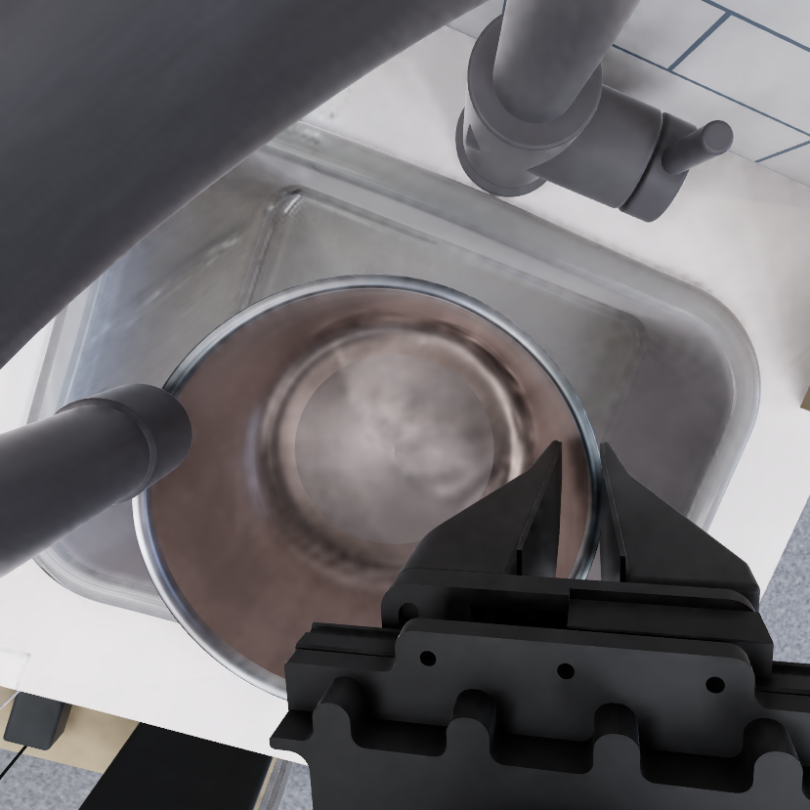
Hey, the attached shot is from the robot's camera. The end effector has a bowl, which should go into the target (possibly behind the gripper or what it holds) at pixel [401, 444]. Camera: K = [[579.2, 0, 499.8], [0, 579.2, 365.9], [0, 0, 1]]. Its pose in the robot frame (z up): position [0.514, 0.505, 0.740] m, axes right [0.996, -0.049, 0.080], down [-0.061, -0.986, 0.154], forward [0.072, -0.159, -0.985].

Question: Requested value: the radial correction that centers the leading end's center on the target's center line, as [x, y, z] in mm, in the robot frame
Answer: [1.0, -0.1, 0.0]
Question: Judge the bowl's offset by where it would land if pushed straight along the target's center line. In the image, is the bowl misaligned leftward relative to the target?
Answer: Yes
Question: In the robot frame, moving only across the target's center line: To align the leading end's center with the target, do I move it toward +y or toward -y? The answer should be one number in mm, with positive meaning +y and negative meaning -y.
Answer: -0.1
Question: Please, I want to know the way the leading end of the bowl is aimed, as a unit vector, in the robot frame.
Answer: [0.01, 0.00, -1.00]
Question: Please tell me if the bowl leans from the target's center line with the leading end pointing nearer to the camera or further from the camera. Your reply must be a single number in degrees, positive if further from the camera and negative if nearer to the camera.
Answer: -1
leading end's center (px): [396, 450]
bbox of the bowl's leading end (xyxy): [267, 324, 522, 567]
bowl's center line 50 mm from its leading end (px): [375, 509]
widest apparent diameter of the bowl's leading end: 255 px
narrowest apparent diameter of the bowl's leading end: 242 px
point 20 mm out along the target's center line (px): [396, 461]
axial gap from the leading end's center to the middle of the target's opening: 7.9 mm
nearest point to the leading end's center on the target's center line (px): [399, 450]
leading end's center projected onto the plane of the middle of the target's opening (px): [398, 444]
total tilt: 1 degree
